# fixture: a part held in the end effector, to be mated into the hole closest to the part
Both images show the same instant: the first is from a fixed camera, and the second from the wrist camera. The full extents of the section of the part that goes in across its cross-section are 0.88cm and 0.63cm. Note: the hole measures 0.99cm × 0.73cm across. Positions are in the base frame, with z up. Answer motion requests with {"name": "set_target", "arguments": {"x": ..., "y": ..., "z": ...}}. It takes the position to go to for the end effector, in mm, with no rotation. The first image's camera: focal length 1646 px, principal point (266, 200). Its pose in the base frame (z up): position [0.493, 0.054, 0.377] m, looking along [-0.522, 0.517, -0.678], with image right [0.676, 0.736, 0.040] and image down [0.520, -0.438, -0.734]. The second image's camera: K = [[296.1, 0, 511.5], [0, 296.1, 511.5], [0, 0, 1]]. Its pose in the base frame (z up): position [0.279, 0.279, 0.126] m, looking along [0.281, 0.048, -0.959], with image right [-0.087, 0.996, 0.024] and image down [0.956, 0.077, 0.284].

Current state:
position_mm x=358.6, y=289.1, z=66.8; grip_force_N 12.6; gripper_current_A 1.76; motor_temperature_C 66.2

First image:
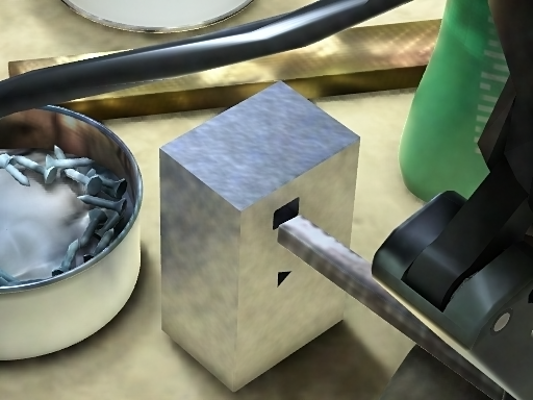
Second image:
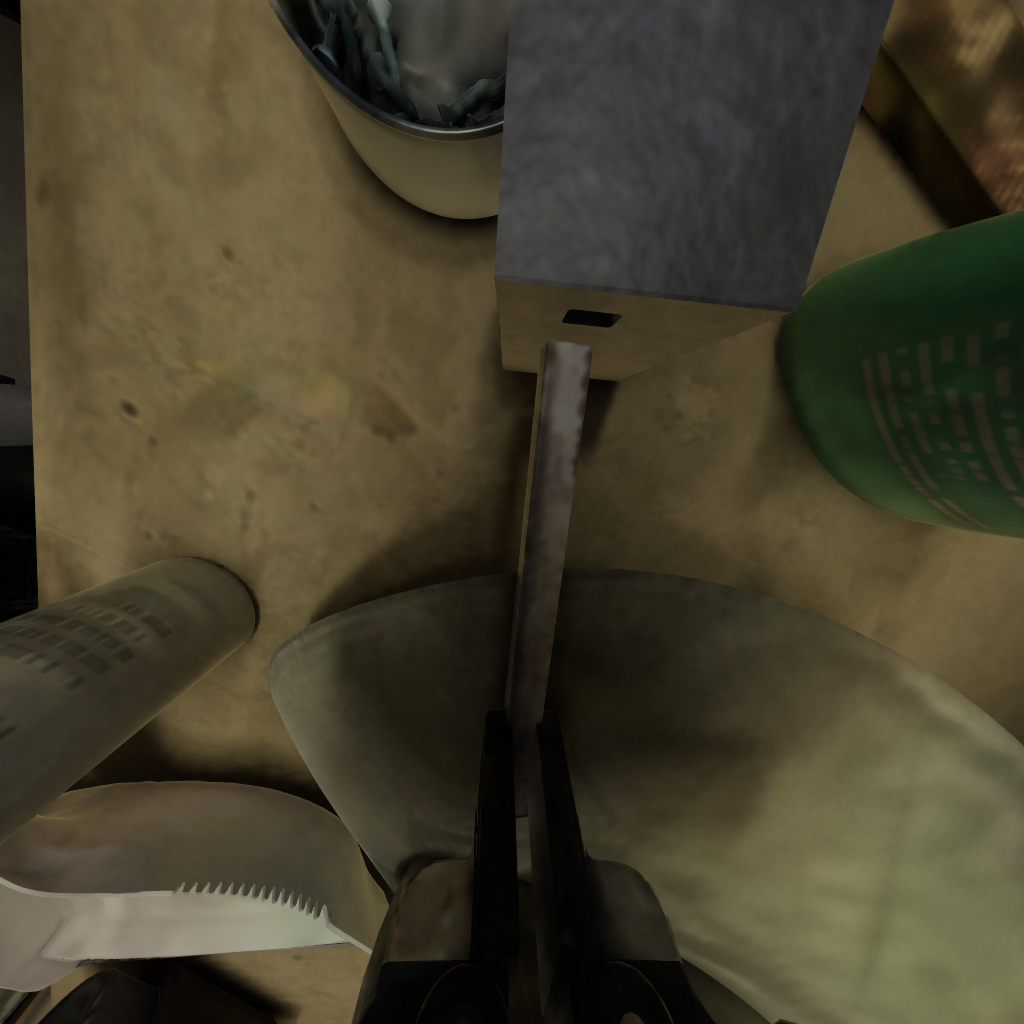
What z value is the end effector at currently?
66.8
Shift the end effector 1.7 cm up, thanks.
{"name": "set_target", "arguments": {"x": 358.6, "y": 289.1, "z": 83.8}}
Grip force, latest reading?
12.6 N
